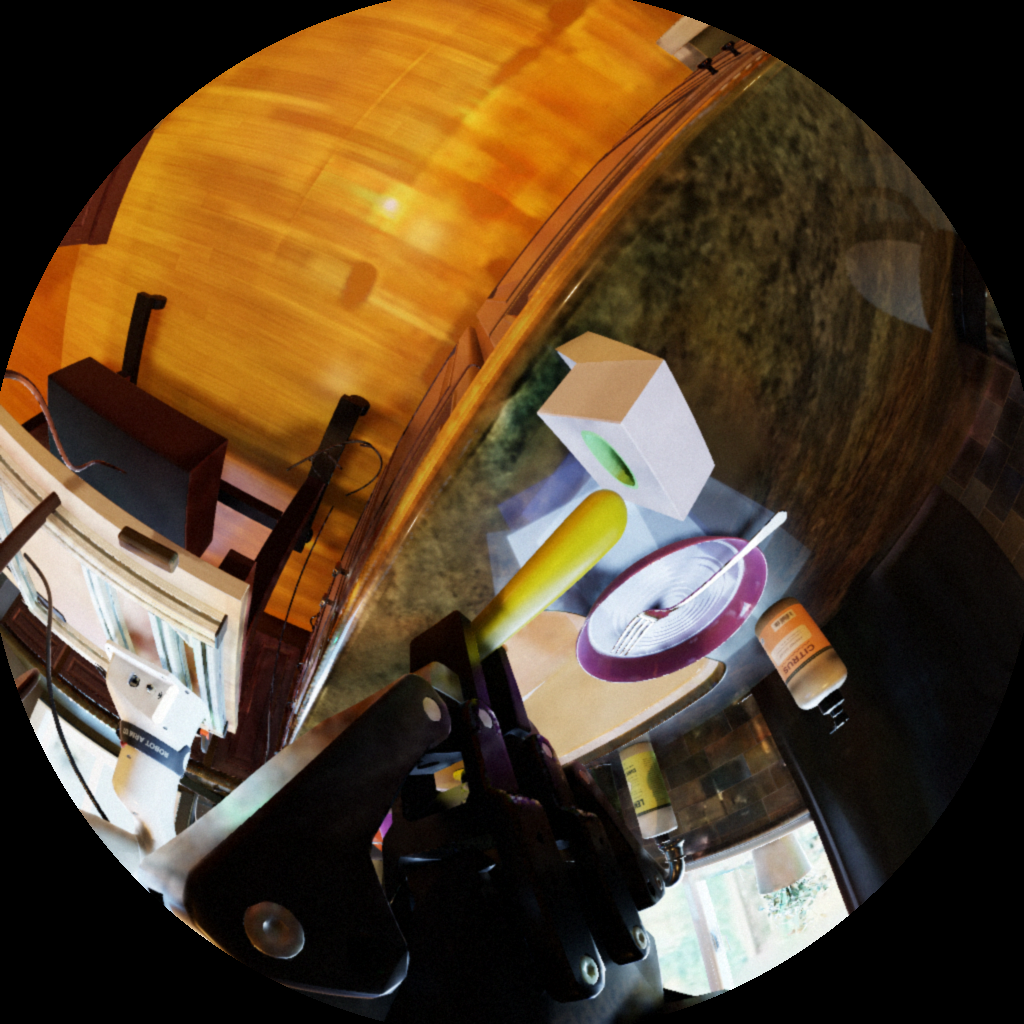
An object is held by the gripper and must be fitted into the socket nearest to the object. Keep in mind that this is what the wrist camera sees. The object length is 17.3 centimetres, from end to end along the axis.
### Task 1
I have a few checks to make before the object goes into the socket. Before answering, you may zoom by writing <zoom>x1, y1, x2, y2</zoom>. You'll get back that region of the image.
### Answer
<zoom>370, 360, 760, 750</zoom>
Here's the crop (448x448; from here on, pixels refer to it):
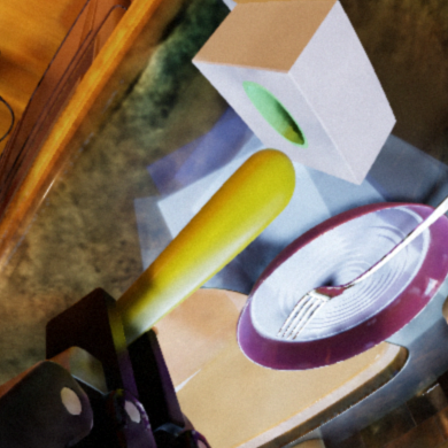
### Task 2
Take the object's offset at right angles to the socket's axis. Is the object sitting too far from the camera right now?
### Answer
No
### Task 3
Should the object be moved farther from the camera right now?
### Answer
Yes
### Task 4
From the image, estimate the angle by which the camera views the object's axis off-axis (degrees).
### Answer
68.8
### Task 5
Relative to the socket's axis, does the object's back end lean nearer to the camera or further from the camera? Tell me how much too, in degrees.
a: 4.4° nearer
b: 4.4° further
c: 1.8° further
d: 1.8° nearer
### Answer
a
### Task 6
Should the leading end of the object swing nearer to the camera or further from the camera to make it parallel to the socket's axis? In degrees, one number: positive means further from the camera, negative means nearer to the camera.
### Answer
-4.4
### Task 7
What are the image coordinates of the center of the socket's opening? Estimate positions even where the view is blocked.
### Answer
(277,116)
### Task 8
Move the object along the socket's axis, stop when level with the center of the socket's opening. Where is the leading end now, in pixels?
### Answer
(307,134)
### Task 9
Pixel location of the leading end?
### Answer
(290,160)
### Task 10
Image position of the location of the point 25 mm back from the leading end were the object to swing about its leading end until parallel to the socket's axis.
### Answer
(242,229)
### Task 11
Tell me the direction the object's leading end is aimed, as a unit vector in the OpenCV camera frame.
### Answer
[0.72, -0.68, 0.13]
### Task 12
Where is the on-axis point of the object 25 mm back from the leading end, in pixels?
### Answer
(232,219)
